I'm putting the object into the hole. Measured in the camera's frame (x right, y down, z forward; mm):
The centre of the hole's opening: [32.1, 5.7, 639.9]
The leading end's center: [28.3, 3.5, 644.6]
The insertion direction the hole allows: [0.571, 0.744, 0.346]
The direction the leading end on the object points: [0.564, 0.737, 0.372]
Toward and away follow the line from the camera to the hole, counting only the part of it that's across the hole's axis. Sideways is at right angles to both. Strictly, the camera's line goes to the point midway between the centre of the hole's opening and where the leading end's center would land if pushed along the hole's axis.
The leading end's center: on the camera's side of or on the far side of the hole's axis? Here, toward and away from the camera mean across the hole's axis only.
far side
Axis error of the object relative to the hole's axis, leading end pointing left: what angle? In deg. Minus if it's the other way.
0
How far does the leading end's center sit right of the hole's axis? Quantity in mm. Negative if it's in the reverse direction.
-2
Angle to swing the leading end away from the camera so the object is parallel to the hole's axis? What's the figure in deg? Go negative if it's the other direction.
-2
